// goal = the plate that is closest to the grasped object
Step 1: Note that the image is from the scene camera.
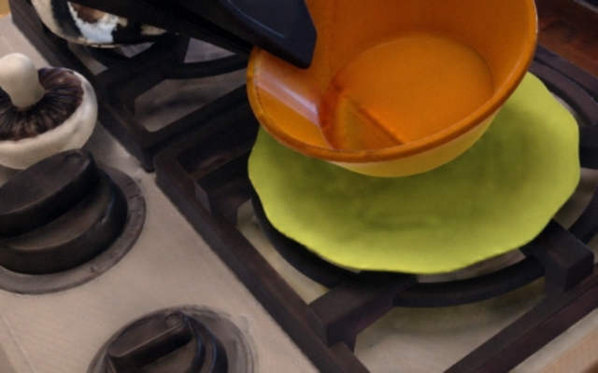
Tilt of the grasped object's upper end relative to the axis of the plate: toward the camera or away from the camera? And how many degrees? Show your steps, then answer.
Bottom at (406, 105)
20 mm back along its center line: (390, 56)
If it were straight, that would be at (400, 49)
The difference has a component of 4.8 px toward the camera
At about 2.23 px/mm, that's 4.8 / 2.23 = 2.2 mm
Its upper end leans asin(2.2 / 20) = 6° that way, so its bottom points away from the camera
Answer: Toward, 6°

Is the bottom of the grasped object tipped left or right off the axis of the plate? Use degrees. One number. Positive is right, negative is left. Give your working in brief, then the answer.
Bottom at (406, 105)
20 mm back along its center line: (390, 56)
If it were straight, that would be at (400, 49)
The difference has a component of 11.0 px left
At about 3.7 px/mm, that's 11.0 / 3.7 = 3.0 mm
Its upper end leans asin(3.0 / 20) = 9° that way, so its bottom points right
Answer: 9

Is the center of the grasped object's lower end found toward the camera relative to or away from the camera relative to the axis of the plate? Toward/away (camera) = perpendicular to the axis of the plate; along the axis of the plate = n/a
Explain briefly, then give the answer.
Bottom at (406, 105), plate at (423, 143)
Gap along the axis ≈ 14.6 mm
Pushed straight in, it lands at (409, 142)
Its miss has a component of 2.0 px away from the camera
Scale that way ≈ 2.27 px/mm
Offset = 2.0 / 2.27 = 0.9 mm
Answer: Away

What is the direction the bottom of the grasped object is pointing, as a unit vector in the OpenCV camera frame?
[0.30, 0.60, 0.74]

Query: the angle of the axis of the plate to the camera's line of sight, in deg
47°
